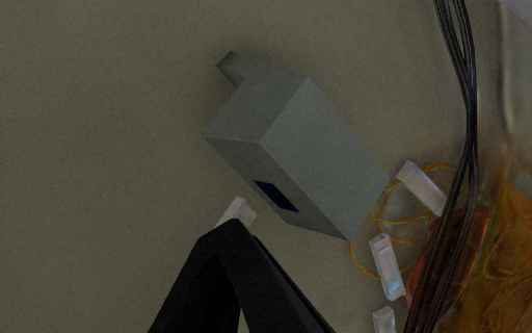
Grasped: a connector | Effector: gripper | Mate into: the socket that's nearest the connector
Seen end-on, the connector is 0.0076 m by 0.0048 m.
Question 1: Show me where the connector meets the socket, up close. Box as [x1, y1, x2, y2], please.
[190, 130, 310, 250]
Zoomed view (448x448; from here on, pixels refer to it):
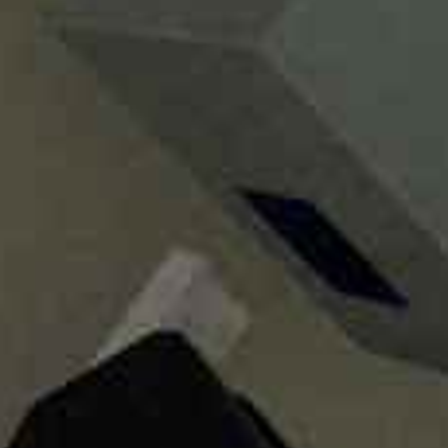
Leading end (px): [216, 279]
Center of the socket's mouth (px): [323, 248]
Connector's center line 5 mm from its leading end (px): [181, 329]
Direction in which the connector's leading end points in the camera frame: [0.54, -0.78, 0.32]
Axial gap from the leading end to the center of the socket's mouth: 4.8 mm
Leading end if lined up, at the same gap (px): [288, 297]
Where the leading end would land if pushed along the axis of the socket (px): [250, 232]
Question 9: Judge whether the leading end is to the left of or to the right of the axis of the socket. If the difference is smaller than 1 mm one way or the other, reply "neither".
Left
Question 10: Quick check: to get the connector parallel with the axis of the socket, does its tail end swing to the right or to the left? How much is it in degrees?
Left, 1 degree
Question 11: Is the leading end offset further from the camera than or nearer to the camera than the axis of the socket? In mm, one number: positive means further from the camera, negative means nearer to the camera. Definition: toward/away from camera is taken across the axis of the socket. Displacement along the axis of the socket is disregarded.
8.7
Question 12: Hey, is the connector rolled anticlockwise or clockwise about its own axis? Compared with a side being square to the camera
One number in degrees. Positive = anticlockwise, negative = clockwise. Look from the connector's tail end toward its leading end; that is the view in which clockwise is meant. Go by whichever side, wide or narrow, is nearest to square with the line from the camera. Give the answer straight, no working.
-35
